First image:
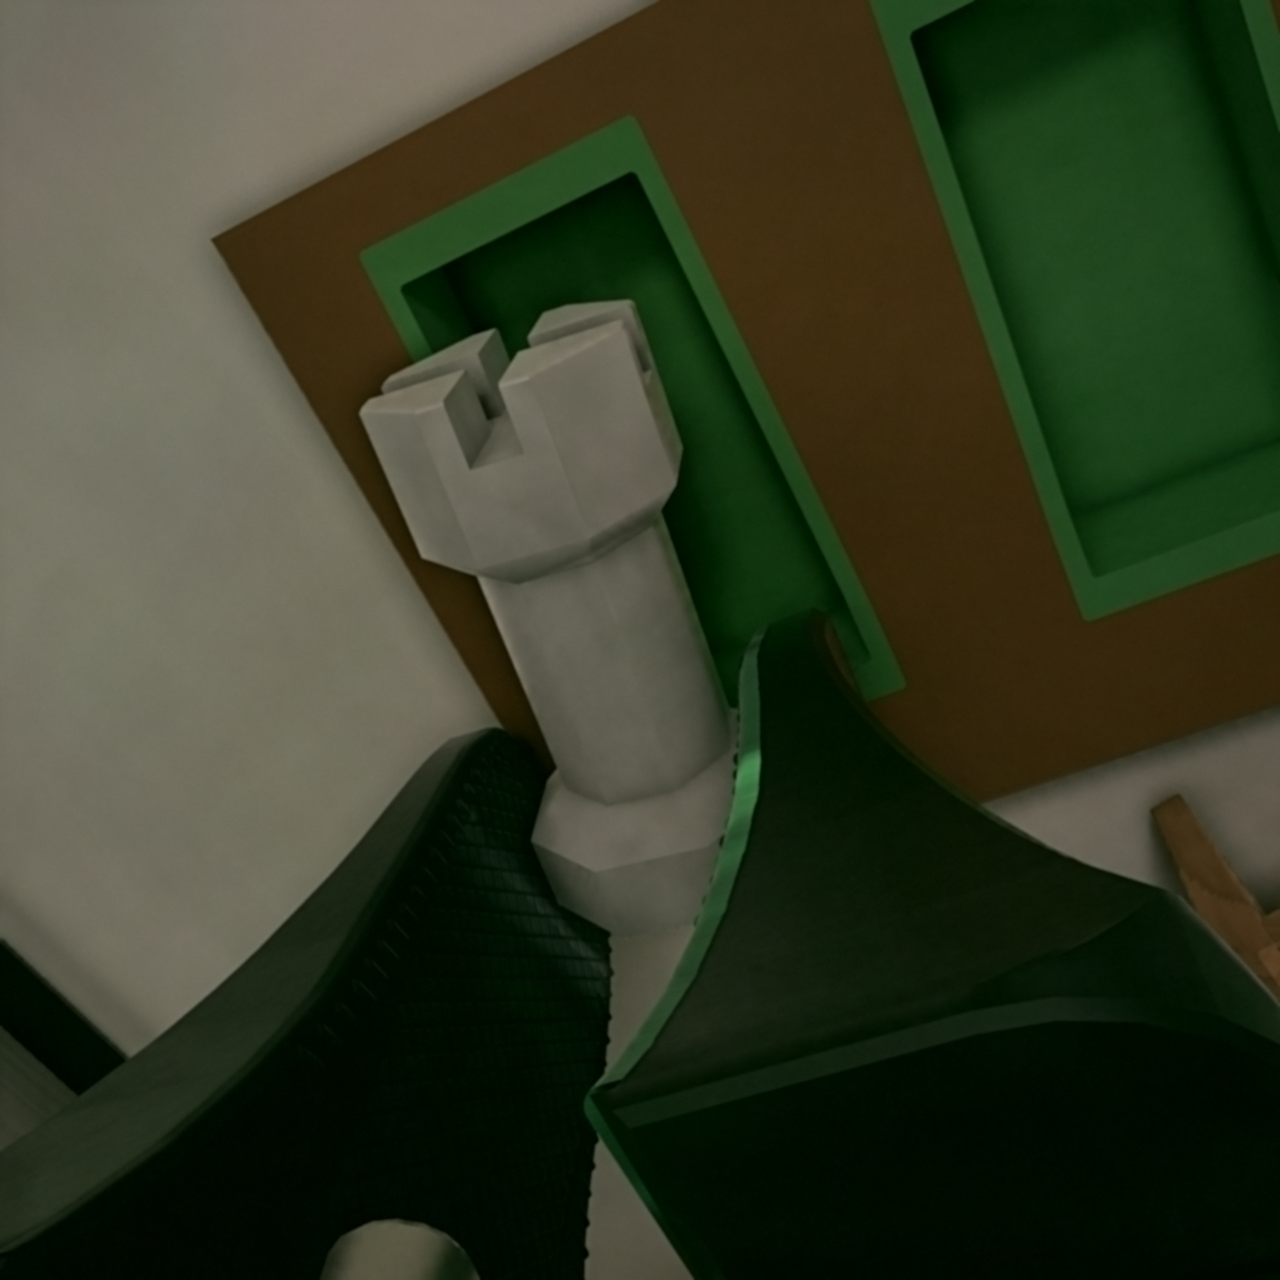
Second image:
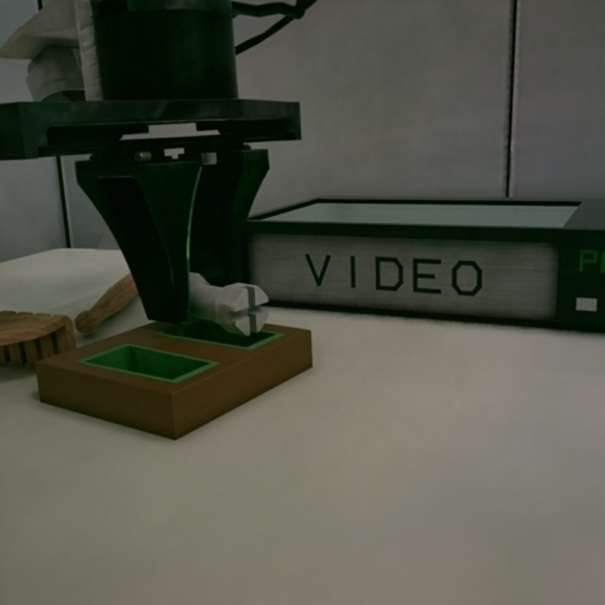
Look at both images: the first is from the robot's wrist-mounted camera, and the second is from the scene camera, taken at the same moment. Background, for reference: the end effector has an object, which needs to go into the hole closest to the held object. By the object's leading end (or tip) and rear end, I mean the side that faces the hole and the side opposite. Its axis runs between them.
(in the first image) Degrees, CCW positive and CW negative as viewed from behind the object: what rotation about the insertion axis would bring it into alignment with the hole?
7.2°
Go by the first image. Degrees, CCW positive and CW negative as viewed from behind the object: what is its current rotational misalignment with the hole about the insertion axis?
-7.2°
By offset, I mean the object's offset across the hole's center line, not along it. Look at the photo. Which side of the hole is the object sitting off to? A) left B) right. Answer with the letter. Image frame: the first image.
A
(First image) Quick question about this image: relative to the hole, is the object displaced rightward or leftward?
It's displaced leftward.
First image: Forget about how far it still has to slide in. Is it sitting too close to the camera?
No
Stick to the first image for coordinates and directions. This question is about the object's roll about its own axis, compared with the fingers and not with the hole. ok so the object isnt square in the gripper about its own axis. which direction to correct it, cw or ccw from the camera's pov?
ccw
